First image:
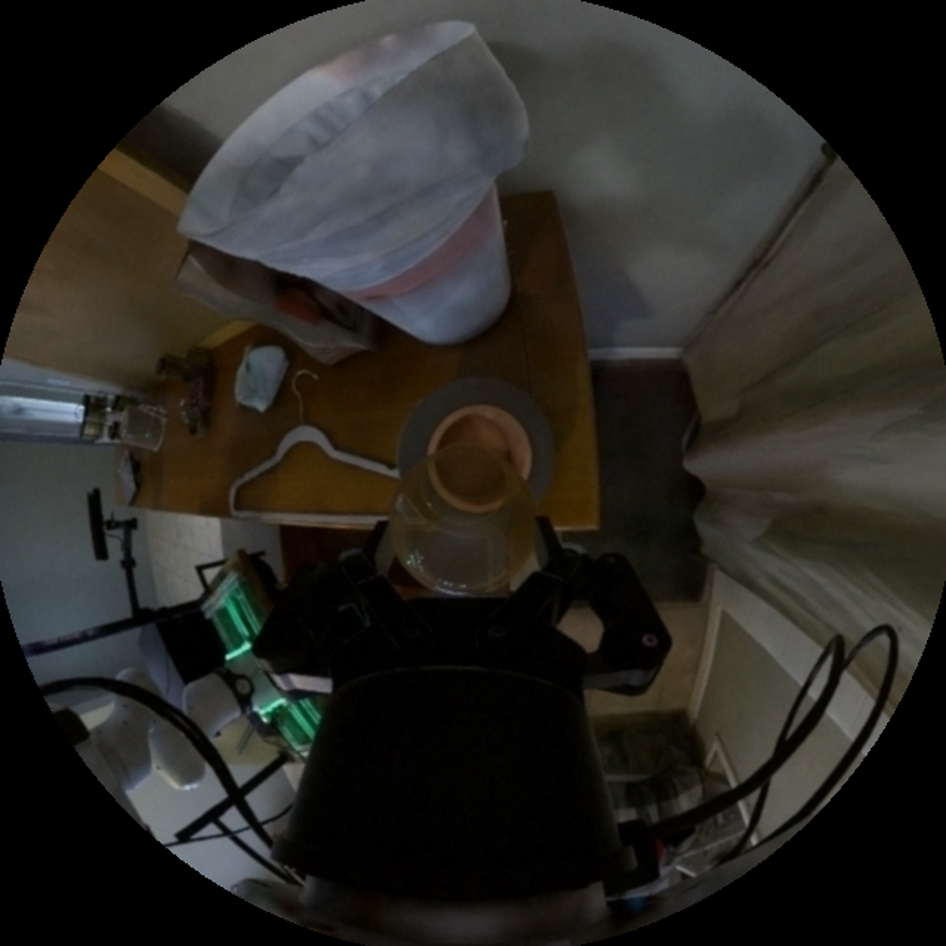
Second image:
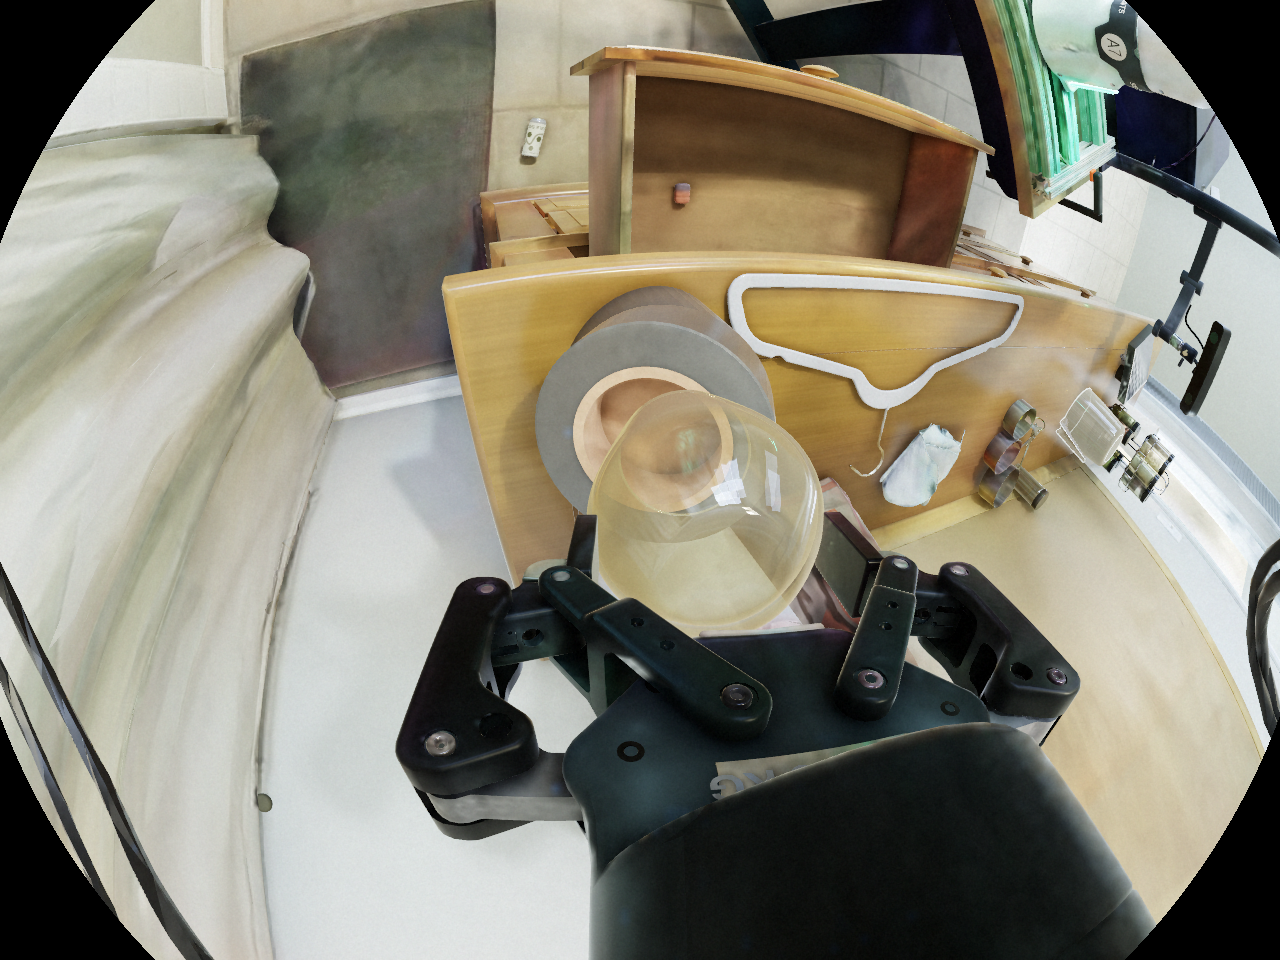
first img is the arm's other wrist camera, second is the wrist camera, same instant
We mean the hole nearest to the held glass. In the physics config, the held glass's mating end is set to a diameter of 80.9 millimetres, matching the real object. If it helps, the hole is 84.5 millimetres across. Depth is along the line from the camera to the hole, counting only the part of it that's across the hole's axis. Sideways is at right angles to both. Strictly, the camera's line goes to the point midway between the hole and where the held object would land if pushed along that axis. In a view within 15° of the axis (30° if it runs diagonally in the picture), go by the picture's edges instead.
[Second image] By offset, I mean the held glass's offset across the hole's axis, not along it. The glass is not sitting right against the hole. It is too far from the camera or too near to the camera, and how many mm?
Too near to the camera, by 20 mm.
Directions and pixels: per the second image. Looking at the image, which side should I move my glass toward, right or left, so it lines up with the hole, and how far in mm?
Left, 20 mm
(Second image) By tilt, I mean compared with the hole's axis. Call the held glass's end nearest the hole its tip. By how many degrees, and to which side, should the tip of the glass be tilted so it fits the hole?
11.1° to the right
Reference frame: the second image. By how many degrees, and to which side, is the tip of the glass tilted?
11.1° to the left
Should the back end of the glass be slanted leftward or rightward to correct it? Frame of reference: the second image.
It should be slanted leftward.
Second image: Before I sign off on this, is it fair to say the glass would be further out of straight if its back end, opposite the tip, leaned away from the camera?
No
